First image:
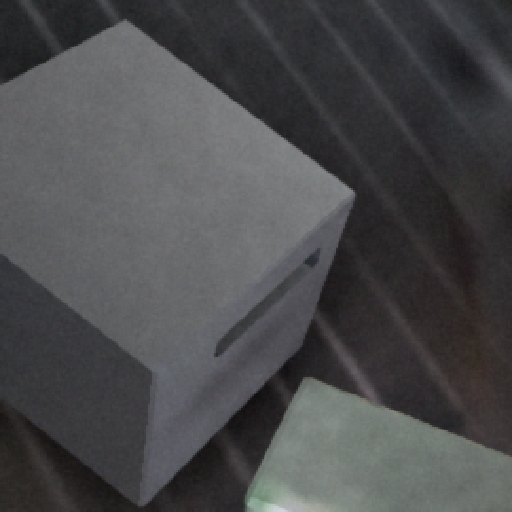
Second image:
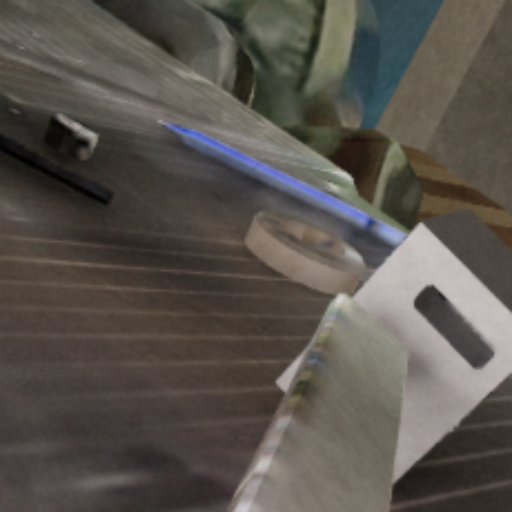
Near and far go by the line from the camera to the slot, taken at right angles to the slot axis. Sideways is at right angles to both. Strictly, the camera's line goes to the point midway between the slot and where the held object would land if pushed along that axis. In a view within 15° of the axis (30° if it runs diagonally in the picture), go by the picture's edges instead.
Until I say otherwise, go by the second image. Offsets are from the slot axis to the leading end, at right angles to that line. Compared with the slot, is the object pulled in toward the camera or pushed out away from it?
Pushed out
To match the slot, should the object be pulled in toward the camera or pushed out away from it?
Pulled in
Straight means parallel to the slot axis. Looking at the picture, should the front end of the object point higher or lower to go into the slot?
lower
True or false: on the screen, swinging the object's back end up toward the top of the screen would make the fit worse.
False
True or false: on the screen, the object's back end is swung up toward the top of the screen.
False
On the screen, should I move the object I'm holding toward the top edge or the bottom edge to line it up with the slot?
bottom
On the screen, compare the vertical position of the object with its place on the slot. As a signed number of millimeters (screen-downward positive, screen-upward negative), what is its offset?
-9 mm
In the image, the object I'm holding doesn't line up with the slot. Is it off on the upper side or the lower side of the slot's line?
upper
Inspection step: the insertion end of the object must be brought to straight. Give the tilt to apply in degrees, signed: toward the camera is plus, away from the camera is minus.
10°
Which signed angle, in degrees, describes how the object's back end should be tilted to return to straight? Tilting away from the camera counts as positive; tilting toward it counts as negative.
+10°
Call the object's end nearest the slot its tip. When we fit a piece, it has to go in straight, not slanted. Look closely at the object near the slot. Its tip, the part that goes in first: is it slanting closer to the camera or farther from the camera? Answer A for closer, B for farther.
B
